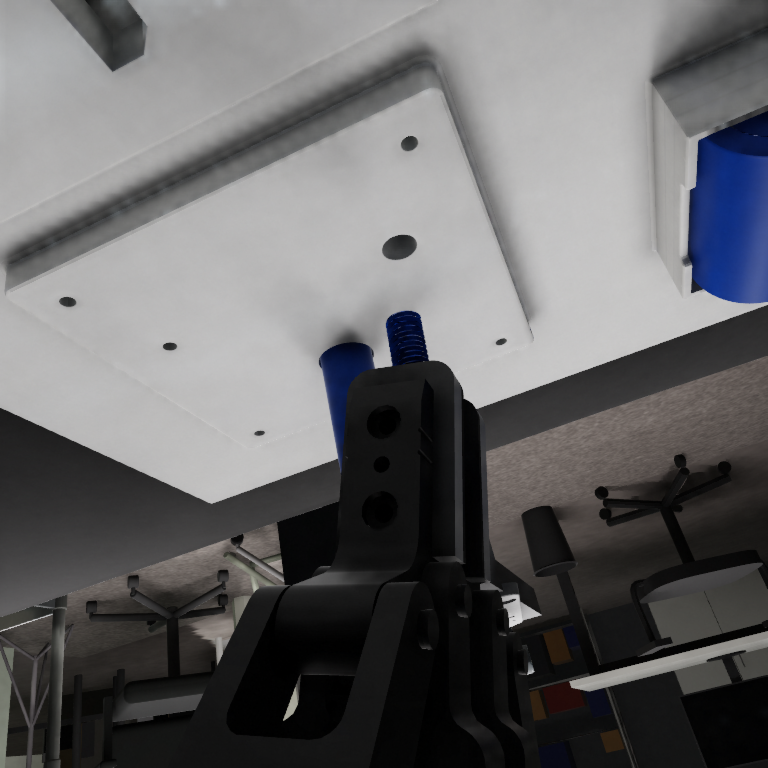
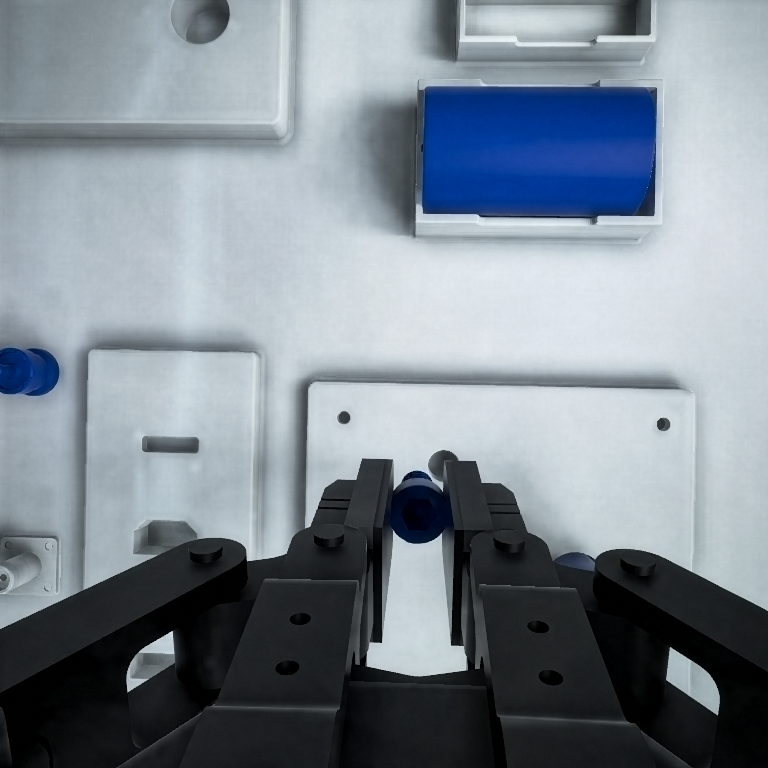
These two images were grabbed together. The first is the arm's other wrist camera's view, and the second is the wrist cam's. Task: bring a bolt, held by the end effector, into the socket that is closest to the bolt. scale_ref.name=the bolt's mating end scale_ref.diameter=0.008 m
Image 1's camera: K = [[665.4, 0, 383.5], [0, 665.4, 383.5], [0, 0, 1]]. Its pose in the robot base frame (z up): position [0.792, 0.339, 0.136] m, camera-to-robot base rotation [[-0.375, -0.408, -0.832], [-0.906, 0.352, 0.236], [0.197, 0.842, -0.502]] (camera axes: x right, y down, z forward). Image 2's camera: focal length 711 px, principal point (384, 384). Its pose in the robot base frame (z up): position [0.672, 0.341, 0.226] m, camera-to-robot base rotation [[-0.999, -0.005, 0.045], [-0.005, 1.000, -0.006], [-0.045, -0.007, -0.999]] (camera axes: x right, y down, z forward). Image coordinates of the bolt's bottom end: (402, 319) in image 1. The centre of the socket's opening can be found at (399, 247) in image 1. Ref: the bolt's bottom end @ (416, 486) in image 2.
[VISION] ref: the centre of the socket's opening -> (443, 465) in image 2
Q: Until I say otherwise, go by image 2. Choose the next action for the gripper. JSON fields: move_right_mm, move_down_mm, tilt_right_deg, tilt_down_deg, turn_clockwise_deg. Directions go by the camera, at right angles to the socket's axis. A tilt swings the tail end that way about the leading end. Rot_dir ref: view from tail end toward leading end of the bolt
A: {"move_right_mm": 7.7, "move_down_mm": -2.2, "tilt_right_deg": -1, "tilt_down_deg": -4, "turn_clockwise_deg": 0}
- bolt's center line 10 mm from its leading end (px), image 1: (409, 357)
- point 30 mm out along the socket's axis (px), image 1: (426, 343)
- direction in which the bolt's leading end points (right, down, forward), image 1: [-0.13, -0.87, 0.48]
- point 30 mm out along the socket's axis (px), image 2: (448, 479)
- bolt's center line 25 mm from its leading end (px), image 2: (418, 511)
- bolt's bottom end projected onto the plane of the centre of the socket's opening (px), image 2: (416, 473)
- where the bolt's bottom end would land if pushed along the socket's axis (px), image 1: (380, 233)
